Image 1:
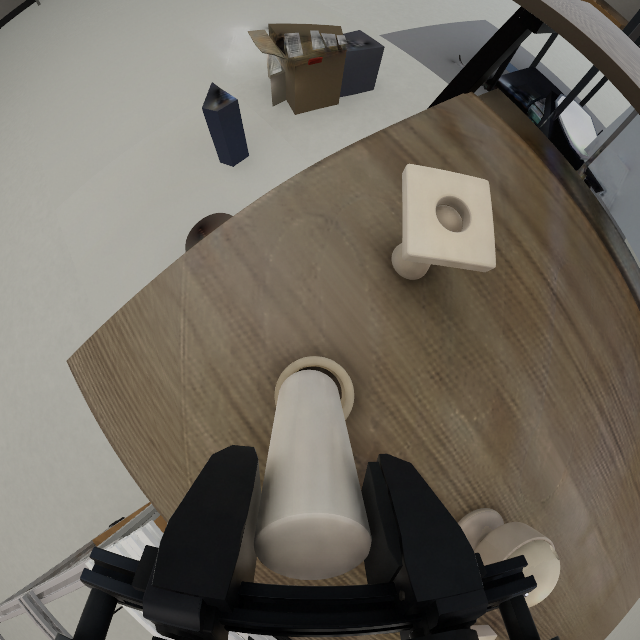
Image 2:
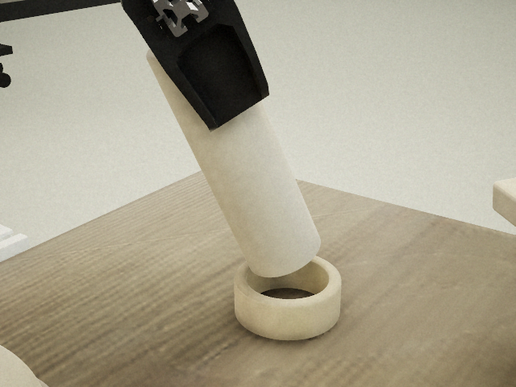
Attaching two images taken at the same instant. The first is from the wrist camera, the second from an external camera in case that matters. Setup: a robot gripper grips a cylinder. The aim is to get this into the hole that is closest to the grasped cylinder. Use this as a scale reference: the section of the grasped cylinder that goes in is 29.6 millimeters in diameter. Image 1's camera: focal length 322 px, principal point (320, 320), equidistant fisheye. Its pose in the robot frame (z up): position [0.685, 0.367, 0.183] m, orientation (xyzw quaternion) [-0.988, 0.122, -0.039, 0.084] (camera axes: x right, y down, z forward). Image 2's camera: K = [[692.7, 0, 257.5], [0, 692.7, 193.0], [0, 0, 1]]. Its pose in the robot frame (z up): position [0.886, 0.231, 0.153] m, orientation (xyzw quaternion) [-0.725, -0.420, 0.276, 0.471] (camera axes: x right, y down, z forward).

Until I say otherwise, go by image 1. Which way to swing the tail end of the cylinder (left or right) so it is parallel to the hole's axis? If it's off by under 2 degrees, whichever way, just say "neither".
neither

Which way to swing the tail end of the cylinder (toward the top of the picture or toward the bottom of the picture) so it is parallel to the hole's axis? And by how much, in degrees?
up, 22 degrees

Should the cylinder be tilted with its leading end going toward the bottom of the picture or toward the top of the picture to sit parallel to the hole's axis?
down
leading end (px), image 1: (308, 397)
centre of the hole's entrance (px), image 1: (314, 396)
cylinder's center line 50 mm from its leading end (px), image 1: (313, 458)
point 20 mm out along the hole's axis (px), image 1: (316, 398)
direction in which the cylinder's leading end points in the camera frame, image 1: [-0.06, -0.20, 0.98]
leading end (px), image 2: (284, 252)
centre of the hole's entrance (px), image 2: (287, 275)
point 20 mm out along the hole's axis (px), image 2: (288, 229)
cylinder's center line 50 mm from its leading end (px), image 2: (235, 143)
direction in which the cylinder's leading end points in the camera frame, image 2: [0.36, 0.81, 0.47]
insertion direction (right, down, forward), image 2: [0.00, 0.92, 0.40]
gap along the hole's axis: 8.6 mm
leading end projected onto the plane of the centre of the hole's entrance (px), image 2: (284, 271)
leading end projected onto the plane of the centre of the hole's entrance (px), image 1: (308, 396)
